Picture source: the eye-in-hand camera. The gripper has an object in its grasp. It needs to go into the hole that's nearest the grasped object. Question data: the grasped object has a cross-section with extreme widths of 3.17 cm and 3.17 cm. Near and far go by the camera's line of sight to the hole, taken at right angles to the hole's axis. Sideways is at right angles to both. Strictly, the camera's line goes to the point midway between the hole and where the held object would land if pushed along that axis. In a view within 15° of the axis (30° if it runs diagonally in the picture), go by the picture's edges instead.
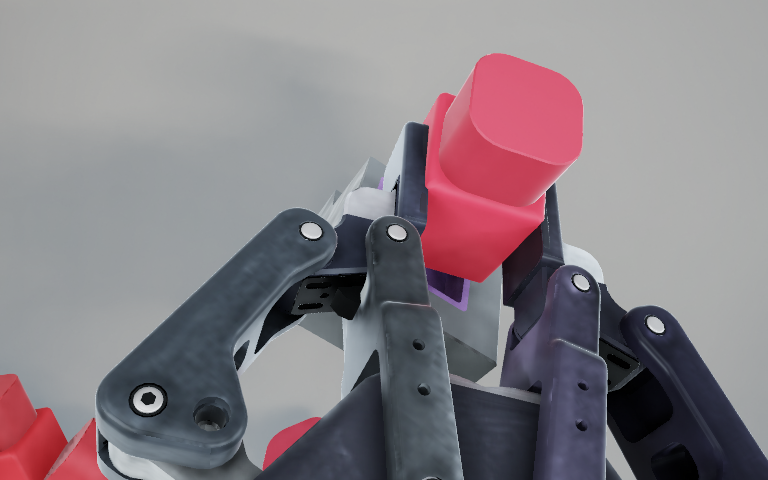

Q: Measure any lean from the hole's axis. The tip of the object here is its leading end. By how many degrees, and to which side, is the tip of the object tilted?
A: 3° to the right
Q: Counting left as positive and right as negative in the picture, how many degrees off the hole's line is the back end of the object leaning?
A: 3°
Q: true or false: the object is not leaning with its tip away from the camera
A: false
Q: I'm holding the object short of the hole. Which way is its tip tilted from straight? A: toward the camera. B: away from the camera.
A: B
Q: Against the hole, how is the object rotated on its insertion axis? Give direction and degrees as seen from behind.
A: Anticlockwise 10°
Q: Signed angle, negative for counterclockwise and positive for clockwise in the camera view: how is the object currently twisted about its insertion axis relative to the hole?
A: -10°
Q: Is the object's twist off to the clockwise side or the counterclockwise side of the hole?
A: counterclockwise
